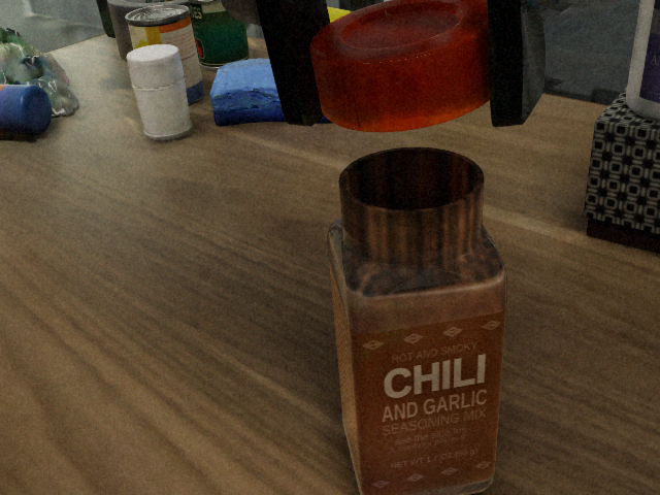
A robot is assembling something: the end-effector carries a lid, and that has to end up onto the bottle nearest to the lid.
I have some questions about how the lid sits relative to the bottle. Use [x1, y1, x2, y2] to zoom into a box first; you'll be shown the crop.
[290, 20, 570, 300]
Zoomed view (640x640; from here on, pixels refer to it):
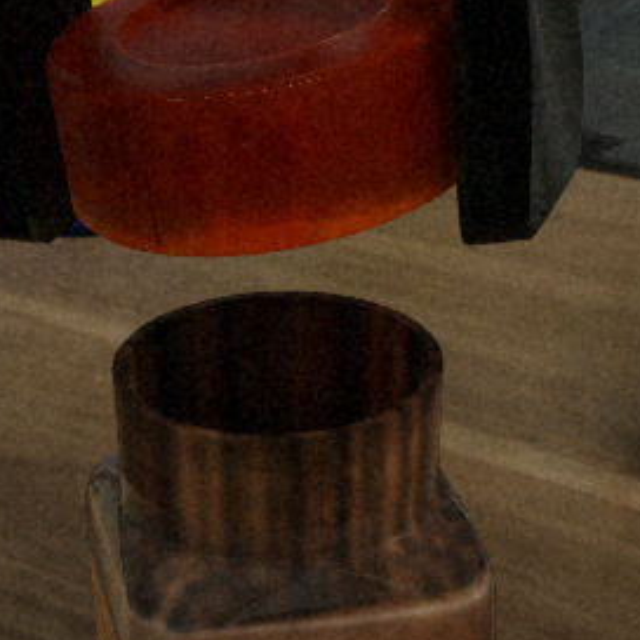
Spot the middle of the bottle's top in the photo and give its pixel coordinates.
[275, 359]
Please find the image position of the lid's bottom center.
[276, 160]
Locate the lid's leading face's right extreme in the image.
[490, 125]
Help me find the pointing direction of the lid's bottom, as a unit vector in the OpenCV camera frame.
[0.21, 0.81, 0.55]
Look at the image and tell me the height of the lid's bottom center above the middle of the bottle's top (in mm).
22.8 mm
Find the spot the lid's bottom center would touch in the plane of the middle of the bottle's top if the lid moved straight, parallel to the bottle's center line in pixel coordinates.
[280, 352]
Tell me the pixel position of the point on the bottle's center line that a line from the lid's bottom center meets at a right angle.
[272, 166]
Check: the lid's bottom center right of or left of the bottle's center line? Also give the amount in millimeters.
Right, 0.5 mm
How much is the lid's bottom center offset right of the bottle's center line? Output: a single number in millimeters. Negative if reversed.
0.5
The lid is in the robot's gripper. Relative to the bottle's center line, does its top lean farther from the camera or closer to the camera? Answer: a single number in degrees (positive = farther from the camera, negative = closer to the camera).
-3
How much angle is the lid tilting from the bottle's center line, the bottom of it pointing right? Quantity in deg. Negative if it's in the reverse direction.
7
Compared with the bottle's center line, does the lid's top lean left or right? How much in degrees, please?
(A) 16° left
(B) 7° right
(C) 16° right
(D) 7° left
D
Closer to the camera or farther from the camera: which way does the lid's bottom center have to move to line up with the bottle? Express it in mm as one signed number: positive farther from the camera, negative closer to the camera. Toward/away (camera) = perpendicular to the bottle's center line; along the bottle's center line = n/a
-1.7
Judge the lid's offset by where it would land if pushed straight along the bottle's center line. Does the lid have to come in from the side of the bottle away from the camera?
Yes
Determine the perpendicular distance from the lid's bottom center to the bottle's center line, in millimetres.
1.8 mm
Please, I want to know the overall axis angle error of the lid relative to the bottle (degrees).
8°
